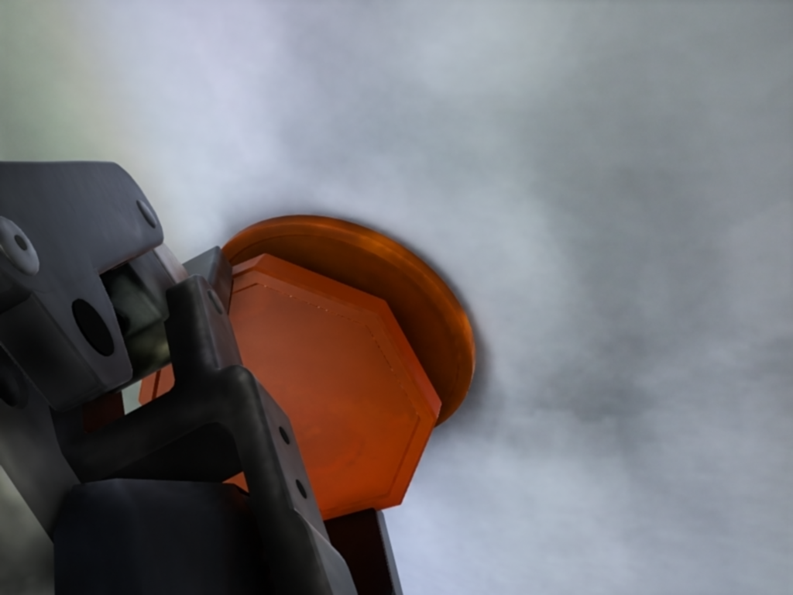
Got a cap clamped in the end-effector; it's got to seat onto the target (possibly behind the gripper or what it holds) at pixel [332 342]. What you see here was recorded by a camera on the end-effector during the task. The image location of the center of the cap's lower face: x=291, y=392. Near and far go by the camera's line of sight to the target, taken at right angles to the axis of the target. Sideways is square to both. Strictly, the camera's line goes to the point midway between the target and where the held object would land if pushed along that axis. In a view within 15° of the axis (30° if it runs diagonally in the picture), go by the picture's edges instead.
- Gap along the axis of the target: 13.3 mm
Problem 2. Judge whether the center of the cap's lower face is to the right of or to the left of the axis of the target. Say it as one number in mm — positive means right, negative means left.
-2.8
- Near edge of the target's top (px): x=385, y=245
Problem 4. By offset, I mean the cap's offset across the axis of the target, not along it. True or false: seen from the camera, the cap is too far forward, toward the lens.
False
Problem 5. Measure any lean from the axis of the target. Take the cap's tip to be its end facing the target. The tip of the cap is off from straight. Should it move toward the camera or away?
toward
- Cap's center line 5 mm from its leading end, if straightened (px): x=282, y=408
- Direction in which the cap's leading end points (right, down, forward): [0.20, -0.45, 0.87]
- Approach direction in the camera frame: [0.29, -0.62, 0.73]
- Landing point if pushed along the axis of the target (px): x=313, y=353
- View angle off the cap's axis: 38.7°
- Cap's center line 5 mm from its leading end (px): x=284, y=405
